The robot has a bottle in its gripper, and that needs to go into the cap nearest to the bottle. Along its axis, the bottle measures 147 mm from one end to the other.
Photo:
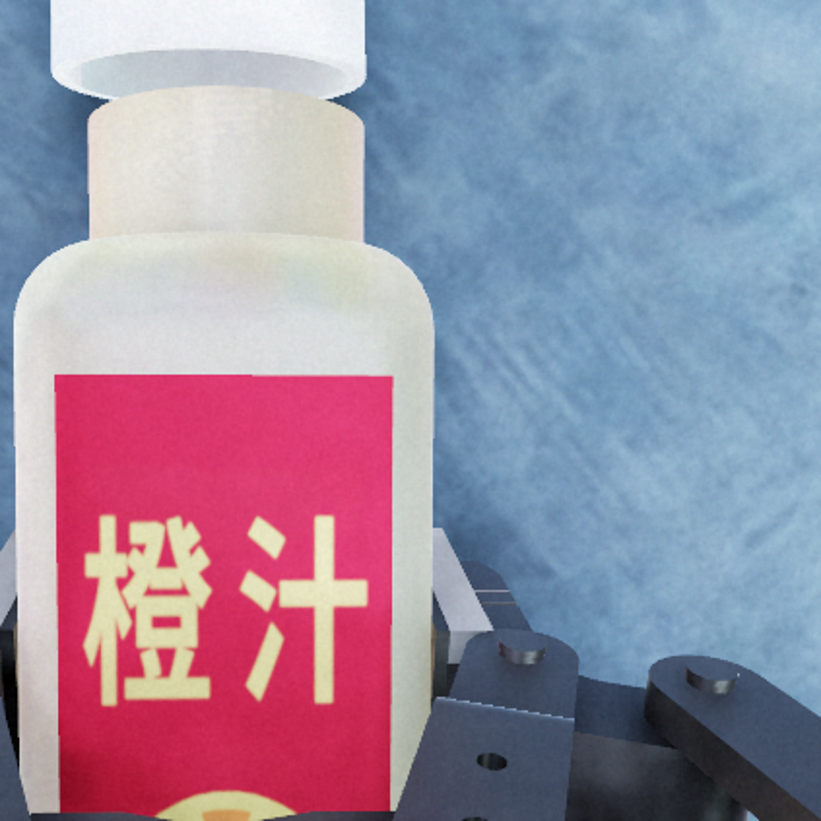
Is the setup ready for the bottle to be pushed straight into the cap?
No. Tilt the bottle's back end 7° farther from the camera, pivoting on its leading end. Move the bottle 2 mm left. Then guide it straight in.
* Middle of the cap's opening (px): (210, 81)
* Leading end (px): (227, 130)
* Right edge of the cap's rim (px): (349, 82)
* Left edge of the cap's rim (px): (69, 79)
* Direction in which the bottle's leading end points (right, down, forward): [0.00, -1.00, -0.06]
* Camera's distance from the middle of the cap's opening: 14.7 cm
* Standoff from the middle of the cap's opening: 6 mm
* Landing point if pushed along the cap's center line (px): (226, 80)
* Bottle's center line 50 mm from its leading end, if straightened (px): (231, 512)
